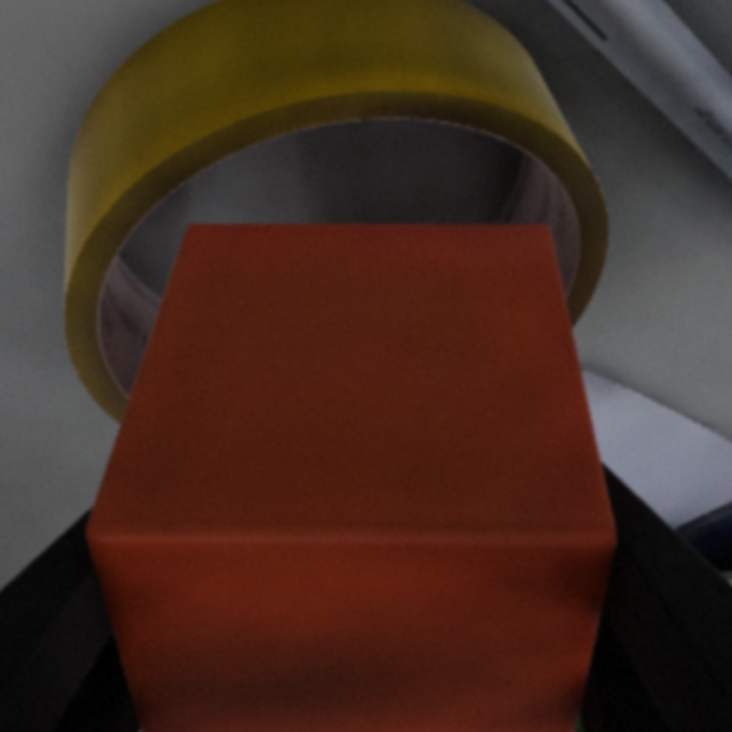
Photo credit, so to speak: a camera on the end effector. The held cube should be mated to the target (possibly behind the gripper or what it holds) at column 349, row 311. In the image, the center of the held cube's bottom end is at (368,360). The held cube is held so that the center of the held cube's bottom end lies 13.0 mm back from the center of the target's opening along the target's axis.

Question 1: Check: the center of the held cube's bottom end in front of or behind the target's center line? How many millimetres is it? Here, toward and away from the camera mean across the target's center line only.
In front, 3.5 mm
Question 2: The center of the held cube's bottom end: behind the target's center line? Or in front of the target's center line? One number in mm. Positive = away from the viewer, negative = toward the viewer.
-3.5
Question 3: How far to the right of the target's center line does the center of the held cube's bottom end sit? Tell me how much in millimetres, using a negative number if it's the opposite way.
0.9
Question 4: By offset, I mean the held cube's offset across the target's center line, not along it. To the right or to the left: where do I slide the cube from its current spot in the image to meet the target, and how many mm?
To the left, 0.9 mm
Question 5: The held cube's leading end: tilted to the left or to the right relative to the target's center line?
Right
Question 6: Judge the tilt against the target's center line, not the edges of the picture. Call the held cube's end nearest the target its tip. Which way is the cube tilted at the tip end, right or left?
Right
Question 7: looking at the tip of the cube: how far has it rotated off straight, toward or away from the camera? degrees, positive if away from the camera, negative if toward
+10.7°
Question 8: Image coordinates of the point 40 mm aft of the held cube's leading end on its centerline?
(364,610)
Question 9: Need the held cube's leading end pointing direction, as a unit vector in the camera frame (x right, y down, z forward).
[0.01, -0.55, 0.83]
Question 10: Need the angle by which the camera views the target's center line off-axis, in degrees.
49.7 degrees
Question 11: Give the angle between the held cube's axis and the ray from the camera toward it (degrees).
43.3 degrees
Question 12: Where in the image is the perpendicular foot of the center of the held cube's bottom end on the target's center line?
(366,375)
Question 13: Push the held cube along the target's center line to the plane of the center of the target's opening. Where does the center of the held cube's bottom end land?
(351,295)
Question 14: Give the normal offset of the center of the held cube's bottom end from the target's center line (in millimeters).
3.6 mm
